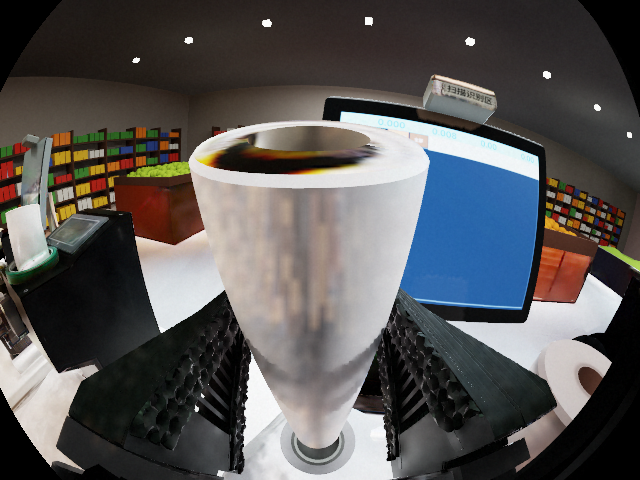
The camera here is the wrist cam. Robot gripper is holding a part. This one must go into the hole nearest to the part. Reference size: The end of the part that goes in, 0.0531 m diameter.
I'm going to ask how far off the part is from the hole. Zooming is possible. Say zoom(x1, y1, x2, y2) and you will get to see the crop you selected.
zoom(270, 370, 380, 480)
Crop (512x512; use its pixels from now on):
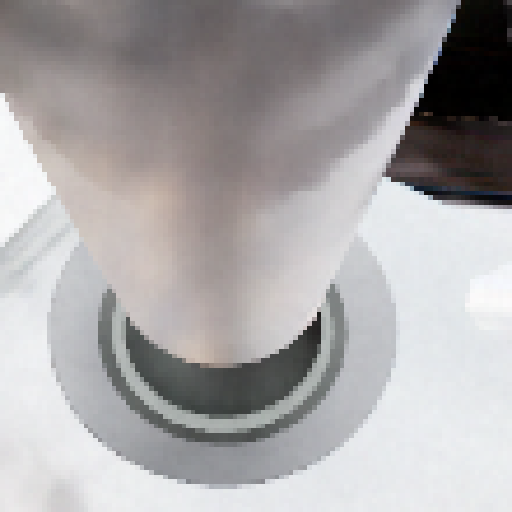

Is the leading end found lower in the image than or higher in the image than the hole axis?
Higher

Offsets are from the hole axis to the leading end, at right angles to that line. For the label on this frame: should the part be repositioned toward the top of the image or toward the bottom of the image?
Bottom

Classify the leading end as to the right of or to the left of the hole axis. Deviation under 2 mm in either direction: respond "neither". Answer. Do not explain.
neither

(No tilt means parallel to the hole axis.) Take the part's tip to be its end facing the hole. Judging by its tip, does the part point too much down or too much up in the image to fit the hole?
down

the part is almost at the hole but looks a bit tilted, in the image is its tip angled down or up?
its tip is angled down.

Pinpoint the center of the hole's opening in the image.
[222, 332]

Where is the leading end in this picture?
[221, 270]

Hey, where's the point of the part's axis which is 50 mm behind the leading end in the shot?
[219, 232]

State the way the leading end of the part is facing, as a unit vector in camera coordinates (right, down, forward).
[0.00, 0.81, 0.58]

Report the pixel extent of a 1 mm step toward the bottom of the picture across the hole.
3.5

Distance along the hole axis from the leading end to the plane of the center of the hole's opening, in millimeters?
Unclear from nearly end-on: roughly 0 to 19 mm. A look from the side would settle it.

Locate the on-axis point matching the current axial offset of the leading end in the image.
[222, 333]

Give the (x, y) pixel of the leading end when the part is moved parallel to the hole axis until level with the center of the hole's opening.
[221, 270]

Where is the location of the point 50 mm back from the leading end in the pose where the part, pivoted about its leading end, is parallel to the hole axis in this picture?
[220, 267]
